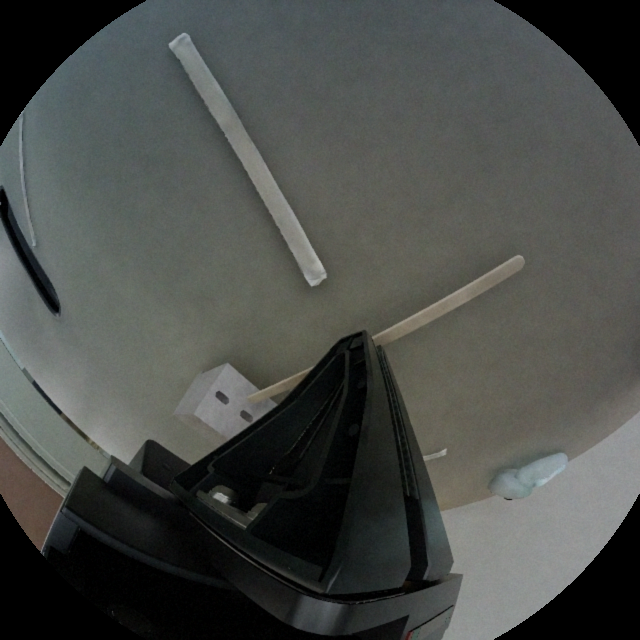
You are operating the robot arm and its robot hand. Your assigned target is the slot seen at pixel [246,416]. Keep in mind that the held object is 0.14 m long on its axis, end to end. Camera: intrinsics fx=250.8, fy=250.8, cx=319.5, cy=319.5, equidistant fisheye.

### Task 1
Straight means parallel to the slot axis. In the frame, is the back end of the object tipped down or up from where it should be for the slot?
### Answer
up

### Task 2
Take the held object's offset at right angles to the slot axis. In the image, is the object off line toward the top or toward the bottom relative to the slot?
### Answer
Toward the top

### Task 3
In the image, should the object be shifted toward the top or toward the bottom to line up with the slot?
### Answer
Toward the bottom

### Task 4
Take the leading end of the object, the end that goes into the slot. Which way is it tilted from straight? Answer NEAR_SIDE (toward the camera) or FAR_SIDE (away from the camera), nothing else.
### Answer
NEAR_SIDE

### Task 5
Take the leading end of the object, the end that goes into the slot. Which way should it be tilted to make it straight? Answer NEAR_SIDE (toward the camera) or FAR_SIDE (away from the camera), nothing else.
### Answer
FAR_SIDE

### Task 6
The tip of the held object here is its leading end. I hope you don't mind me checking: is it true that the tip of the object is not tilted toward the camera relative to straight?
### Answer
No
